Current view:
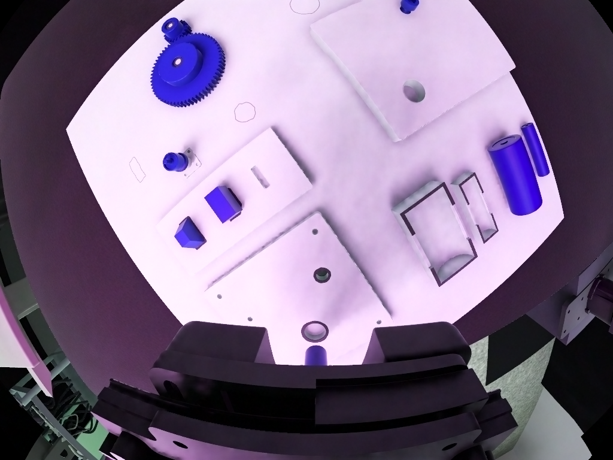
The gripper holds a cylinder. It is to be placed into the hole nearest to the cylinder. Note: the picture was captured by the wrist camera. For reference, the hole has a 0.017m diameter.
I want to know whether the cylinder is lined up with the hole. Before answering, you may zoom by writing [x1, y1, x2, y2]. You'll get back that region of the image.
[270, 290, 370, 390]
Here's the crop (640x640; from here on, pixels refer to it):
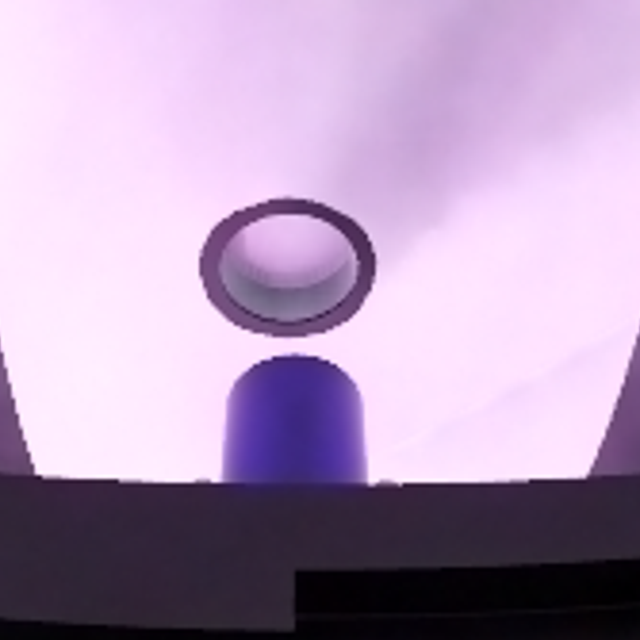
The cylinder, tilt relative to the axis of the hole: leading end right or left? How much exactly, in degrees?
1 deg right
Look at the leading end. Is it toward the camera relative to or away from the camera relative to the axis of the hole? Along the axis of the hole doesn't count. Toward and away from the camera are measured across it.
Away
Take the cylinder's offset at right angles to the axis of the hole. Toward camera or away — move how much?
3.6 mm toward the camera.
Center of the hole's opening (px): [289, 270]
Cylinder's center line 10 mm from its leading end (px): [294, 457]
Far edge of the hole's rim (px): [290, 324]
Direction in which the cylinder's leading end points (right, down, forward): [0.04, -0.09, 1.00]
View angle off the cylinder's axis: 33 deg
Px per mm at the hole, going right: 8.1
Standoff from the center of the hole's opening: 22.7 mm
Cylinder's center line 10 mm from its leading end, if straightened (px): [295, 466]
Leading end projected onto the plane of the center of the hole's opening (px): [292, 293]
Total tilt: 7 deg
